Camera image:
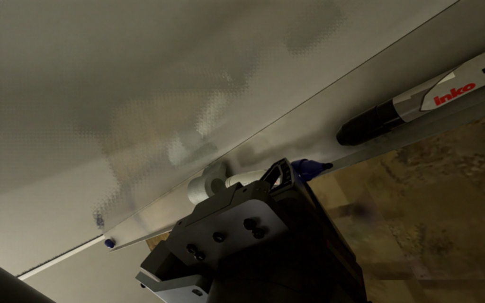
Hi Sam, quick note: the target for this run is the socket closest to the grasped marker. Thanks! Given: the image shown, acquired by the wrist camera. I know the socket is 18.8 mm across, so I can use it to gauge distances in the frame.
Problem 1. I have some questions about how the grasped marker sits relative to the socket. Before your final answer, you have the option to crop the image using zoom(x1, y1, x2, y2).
zoom(170, 120, 270, 220)
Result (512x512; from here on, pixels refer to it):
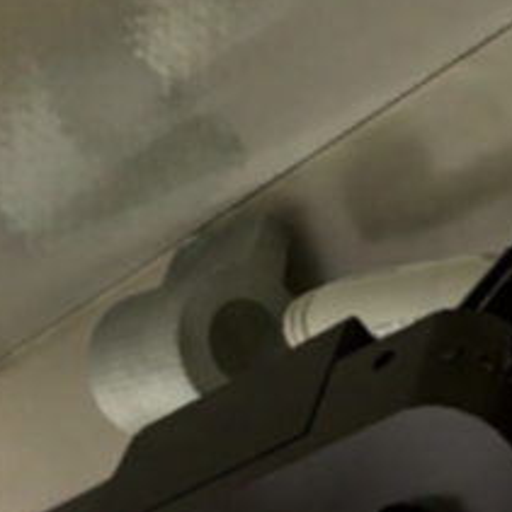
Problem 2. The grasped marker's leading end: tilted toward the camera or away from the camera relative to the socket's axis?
Away
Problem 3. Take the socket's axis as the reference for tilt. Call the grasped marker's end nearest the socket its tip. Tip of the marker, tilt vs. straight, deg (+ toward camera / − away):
-4°
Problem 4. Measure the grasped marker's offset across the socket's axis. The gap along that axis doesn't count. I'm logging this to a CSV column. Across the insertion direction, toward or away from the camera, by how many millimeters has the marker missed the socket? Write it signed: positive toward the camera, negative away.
-5
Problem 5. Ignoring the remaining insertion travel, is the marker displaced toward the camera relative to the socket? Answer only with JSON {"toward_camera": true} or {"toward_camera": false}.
{"toward_camera": false}
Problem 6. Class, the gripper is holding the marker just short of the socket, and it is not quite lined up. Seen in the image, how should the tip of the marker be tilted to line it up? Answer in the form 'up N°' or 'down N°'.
down 2°
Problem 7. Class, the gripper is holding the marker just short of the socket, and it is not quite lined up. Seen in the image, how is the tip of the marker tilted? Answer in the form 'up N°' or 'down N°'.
up 2°
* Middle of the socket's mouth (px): (245, 341)
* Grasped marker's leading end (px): (309, 326)
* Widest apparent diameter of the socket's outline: 88 px
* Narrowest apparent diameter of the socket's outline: 71 px
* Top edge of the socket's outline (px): (235, 298)
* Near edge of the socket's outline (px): (209, 350)
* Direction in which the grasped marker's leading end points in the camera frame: [-0.59, 0.20, 0.78]
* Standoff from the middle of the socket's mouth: 16 mm
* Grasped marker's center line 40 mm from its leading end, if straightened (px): (438, 293)
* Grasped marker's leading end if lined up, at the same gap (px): (290, 329)
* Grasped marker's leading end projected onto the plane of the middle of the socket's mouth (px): (263, 337)
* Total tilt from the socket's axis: 5°
